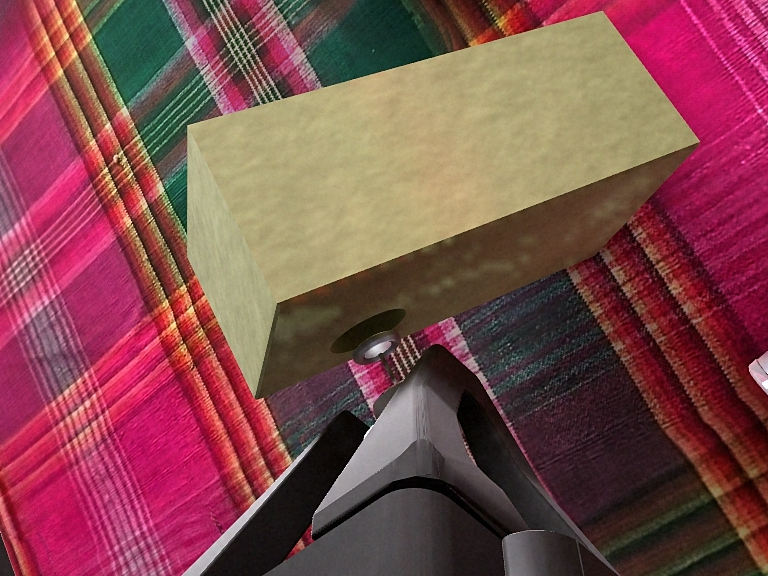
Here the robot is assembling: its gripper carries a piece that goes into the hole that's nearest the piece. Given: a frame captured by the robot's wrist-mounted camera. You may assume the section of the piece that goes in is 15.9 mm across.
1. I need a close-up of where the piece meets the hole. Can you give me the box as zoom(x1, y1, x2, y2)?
zoom(300, 280, 460, 440)
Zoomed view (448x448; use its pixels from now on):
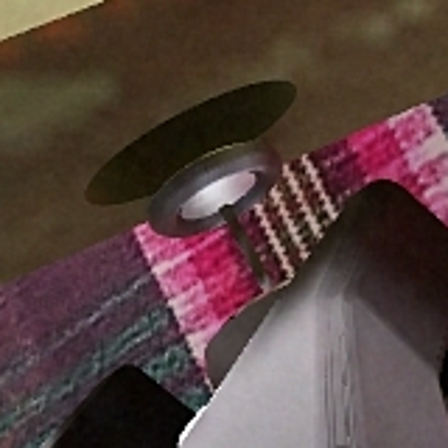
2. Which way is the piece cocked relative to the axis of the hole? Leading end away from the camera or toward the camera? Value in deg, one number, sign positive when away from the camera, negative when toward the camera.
6
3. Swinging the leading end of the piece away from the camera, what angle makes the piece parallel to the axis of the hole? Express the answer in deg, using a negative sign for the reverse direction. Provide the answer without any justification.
-6
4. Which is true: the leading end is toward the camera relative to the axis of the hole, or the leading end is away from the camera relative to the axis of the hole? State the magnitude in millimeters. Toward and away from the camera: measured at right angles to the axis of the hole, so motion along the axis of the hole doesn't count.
away, 8.1 mm
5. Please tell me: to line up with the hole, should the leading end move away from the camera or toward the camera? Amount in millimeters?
toward, 8.1 mm
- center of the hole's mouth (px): (191, 144)
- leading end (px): (205, 173)
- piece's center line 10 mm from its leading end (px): (260, 273)
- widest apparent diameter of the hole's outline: 237 px
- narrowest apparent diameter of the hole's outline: 63 px
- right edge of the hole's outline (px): (296, 87)
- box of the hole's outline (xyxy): [84, 80, 296, 205]
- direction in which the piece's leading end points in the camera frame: [-0.46, -0.80, 0.39]
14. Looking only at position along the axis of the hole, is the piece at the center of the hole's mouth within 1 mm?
yes
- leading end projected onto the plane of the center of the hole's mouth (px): (202, 166)
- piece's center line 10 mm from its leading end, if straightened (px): (261, 276)
